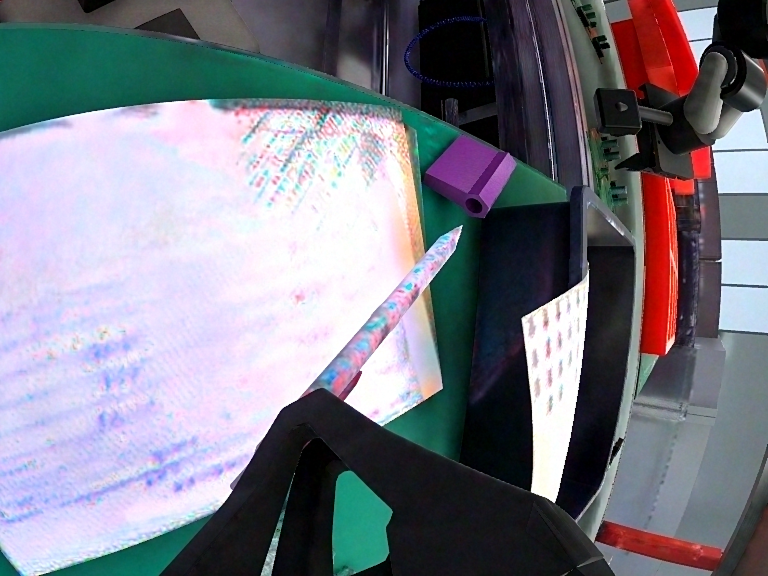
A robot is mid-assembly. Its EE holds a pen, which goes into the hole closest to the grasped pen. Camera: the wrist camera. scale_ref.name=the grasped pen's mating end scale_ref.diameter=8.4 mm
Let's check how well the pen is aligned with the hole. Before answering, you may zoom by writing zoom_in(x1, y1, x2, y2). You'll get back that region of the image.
zoom_in(420, 150, 550, 280)
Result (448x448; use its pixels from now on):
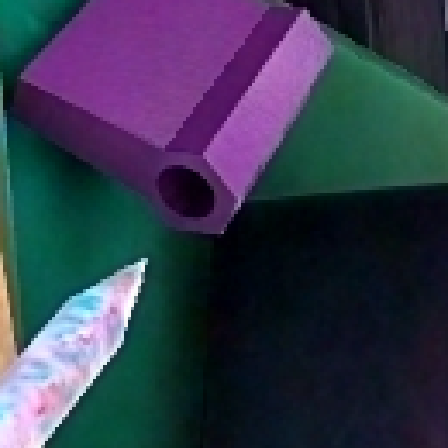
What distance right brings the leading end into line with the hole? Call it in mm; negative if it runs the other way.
-0.7
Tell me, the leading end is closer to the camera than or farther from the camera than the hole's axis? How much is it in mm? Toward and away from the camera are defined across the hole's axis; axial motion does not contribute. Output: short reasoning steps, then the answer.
Leading end at (144, 260), hole at (185, 192)
Gap along the axis ≈ 21.8 mm
Pushed straight in, it lands at (208, 167)
Its miss has a component of 33.6 px closer to the camera
Scale that way ≈ 4.89 px/mm
Offset = 33.6 / 4.89 = 6.9 mm
So: Closer, 6.9 mm
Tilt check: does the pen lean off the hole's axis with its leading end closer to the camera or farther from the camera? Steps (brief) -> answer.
If it were straight, the pen would be seen about 49° from end-on
It's seen about 39° from end-on
Its tail end leans 49 - 39 = 10° closer to the camera, so its leading end points farther from the camera
So: Farther
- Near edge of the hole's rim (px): (198, 173)
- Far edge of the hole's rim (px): (173, 211)
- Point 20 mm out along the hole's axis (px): (126, 276)
